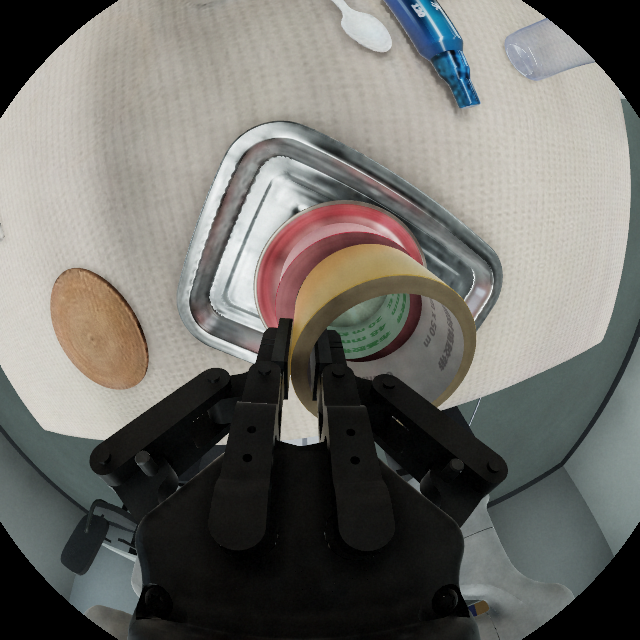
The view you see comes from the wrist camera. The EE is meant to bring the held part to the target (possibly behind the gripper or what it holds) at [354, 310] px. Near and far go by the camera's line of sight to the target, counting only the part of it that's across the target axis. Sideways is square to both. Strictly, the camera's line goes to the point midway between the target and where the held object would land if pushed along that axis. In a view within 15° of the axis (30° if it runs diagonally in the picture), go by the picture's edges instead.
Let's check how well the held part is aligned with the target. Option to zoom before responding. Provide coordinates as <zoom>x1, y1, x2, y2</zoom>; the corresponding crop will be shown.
<zoom>250, 130, 530, 410</zoom>
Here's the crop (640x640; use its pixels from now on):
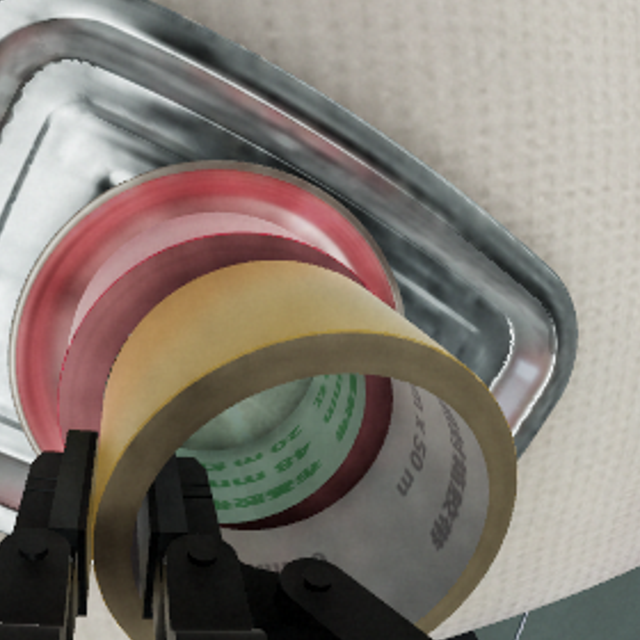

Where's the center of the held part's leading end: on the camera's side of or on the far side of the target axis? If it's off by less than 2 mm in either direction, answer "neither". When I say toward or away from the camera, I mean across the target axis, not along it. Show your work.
Leading end at [266, 421], target at [239, 413]
Gap along the axis ≈ 3.2 mm
Pushed straight on, it lands at [264, 416]
Its miss has a component of 13.9 px away from the camera
Scale that way ≈ 3.12 px/mm
Offset = 13.9 / 3.12 = 4.5 mm
Final answer: Far side

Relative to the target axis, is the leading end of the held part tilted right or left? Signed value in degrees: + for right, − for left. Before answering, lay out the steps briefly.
Leading end at [266, 421]
50 mm back along its center line: [313, 530]
If it were straight, that would be at [318, 527]
The difference has a component of 6.1 px left
At about 4.77 px/mm, that's 6.1 / 4.77 = 1.3 mm
Its tail end leans asin(1.3 / 50) = 1° that way, so its leading end points right
Final answer: 1

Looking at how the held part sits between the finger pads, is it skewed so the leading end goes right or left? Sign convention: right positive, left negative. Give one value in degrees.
0
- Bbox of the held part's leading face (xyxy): [103, 259, 415, 548]
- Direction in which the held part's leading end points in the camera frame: [-0.04, -0.47, 0.88]
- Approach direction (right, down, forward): [-0.06, -0.46, 0.89]
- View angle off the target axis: 28°
